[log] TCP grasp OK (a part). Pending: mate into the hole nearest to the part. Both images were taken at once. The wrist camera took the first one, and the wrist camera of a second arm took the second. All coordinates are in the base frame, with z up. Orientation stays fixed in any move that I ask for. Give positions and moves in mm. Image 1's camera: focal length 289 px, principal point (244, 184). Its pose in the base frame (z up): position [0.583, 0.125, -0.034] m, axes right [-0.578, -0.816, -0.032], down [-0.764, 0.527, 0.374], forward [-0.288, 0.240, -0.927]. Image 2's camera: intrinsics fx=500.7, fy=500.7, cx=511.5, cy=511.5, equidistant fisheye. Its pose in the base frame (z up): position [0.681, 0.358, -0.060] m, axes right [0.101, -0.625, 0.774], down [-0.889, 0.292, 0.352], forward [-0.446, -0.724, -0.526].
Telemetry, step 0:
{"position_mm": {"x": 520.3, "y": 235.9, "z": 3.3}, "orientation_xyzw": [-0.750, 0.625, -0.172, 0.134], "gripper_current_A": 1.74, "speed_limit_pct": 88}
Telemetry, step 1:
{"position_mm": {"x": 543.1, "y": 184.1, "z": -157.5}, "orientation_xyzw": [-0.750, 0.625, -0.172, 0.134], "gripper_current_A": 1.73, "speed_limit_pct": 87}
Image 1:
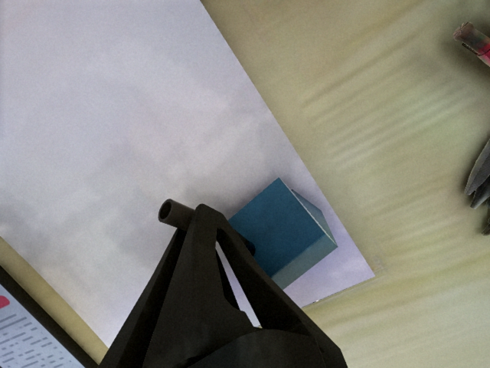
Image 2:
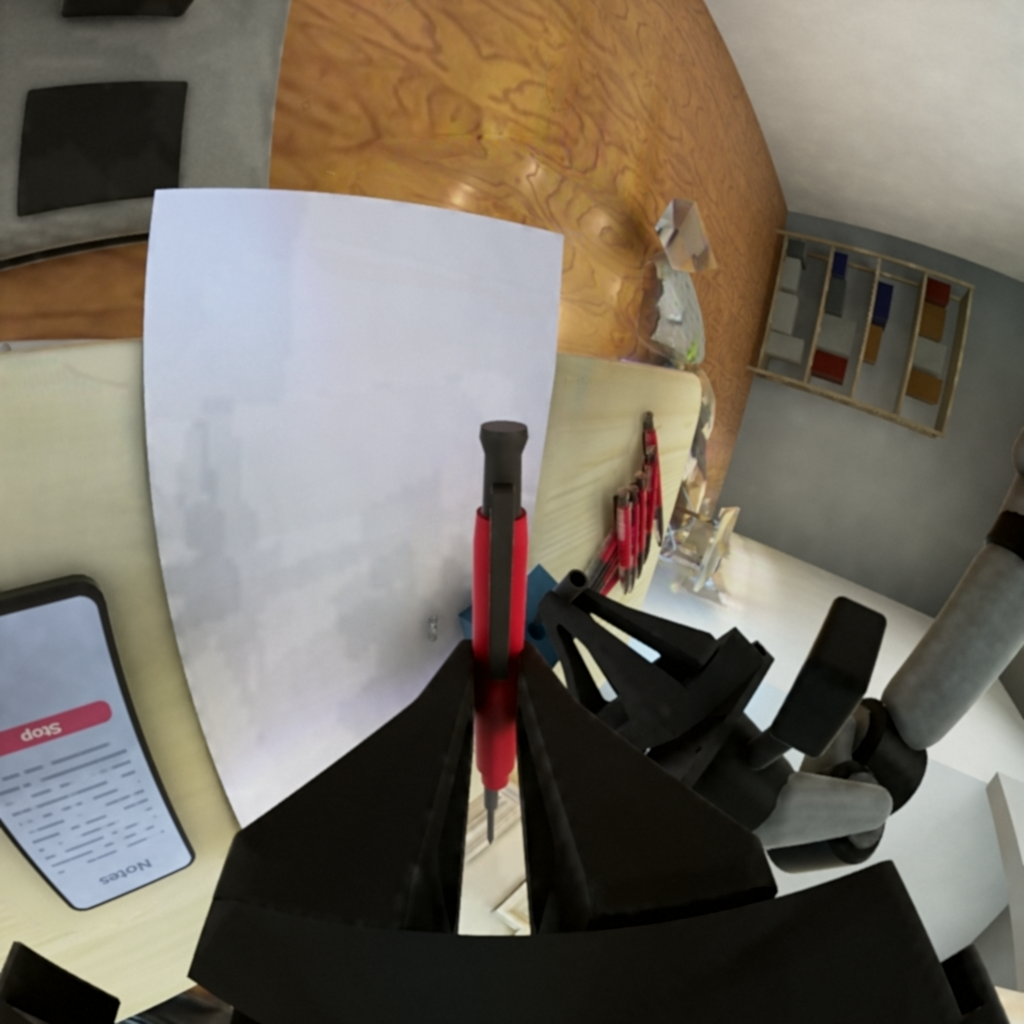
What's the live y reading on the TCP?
184.1
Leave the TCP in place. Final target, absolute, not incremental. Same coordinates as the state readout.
{"x": 543.1, "y": 184.1, "z": -157.5}
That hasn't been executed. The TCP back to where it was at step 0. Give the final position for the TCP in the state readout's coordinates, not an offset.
{"x": 520.3, "y": 235.9, "z": 3.3}
